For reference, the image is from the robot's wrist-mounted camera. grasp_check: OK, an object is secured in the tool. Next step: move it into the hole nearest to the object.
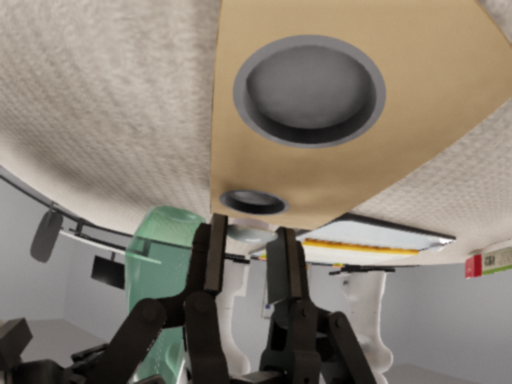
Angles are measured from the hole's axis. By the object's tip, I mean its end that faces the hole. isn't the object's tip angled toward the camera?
yes

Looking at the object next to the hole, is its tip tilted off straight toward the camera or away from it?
Its tip is tilted off toward the camera.

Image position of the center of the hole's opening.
(254, 204)

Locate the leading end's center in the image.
(250, 223)

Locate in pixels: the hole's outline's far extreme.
(252, 213)

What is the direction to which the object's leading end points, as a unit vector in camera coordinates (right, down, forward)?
[0.12, -0.92, 0.37]

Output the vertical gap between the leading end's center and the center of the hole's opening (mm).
12 mm

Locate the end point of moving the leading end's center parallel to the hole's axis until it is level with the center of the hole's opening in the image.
(253, 201)

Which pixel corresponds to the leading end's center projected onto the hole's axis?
(251, 225)
